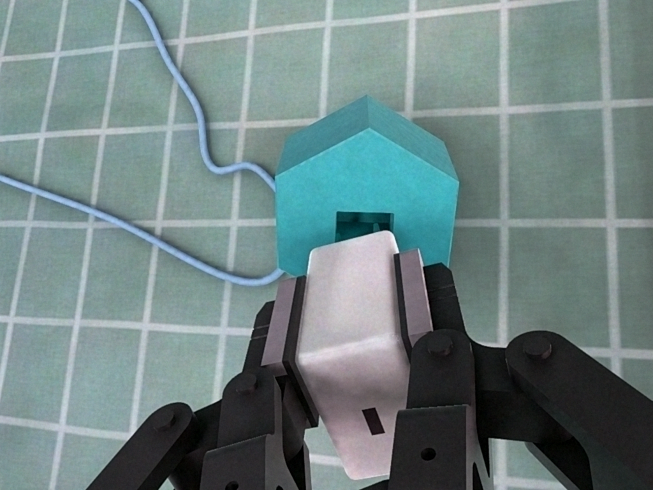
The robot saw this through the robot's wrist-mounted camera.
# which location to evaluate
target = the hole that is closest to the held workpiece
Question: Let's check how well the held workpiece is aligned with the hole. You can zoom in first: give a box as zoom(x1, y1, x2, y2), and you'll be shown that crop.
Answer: zoom(260, 190, 440, 370)
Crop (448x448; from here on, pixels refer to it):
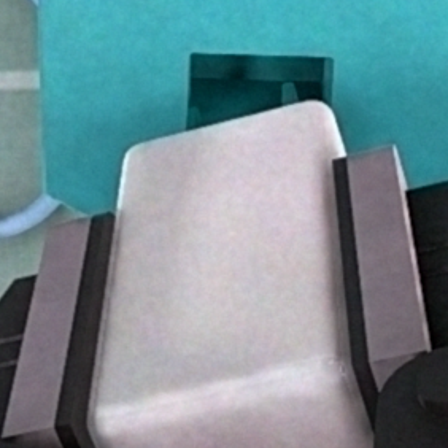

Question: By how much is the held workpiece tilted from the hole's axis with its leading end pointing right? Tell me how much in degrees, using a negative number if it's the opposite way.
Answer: 1

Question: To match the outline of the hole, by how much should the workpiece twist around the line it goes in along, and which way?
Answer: Clockwise, 19°.

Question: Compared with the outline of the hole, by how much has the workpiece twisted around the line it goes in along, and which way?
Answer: Anticlockwise, 19°.

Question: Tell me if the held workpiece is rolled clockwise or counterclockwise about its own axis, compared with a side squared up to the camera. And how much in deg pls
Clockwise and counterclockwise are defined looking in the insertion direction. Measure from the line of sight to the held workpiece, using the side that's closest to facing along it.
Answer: counterclockwise, 17°

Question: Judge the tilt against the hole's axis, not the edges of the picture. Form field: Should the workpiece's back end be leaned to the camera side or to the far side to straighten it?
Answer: The back end should be leaned 3° to the camera side.

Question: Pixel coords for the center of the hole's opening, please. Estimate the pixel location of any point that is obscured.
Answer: (259, 93)

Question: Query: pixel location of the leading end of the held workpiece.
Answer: (246, 114)

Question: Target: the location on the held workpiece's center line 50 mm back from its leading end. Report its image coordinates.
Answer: (242, 363)

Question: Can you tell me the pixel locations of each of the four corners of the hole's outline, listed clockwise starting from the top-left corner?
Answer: (188, 52), (334, 57), (329, 132), (186, 128)

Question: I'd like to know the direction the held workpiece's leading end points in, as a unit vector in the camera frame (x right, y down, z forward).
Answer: [0.05, -0.52, 0.86]

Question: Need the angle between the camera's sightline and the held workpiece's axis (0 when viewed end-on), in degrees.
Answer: 30°

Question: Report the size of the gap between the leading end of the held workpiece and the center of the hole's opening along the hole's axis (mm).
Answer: 5.1 mm

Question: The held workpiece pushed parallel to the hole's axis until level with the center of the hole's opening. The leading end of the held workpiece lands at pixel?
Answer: (245, 96)

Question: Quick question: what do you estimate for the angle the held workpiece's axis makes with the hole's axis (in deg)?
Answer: 3°
